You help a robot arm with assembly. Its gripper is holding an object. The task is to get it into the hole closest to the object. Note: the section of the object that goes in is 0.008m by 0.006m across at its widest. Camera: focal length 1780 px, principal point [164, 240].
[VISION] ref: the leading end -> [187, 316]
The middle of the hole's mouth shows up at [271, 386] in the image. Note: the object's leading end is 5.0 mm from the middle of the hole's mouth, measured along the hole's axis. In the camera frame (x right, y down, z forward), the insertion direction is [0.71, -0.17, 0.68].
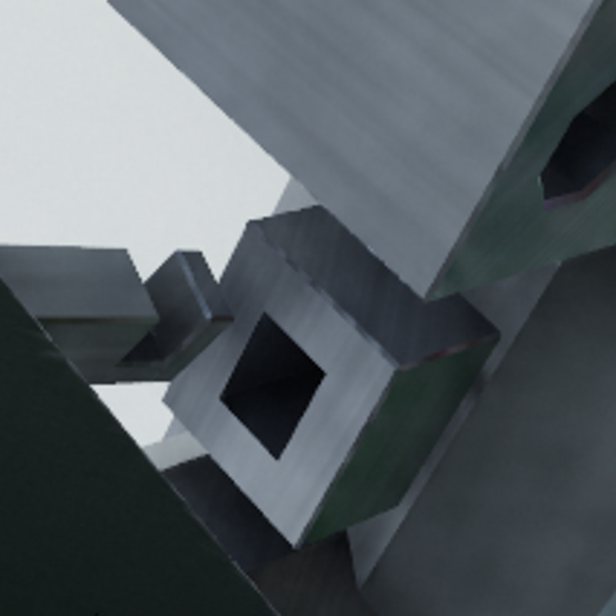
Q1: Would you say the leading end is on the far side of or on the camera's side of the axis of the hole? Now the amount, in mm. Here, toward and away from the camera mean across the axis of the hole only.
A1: Far side, 0.8 mm

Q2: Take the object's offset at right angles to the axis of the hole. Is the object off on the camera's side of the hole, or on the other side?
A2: the other side

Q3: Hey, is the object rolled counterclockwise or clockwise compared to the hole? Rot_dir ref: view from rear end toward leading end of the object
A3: Clockwise

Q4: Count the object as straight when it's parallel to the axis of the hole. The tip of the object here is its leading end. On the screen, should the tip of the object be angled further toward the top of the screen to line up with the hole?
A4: Yes

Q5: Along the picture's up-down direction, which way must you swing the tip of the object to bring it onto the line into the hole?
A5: Upward

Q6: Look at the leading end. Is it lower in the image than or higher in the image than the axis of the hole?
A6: Higher

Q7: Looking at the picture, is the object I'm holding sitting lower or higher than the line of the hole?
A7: higher
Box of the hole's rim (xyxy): [218, 309, 327, 462]
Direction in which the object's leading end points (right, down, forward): [0.73, 0.03, 0.68]
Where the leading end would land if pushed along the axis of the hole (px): [237, 302]
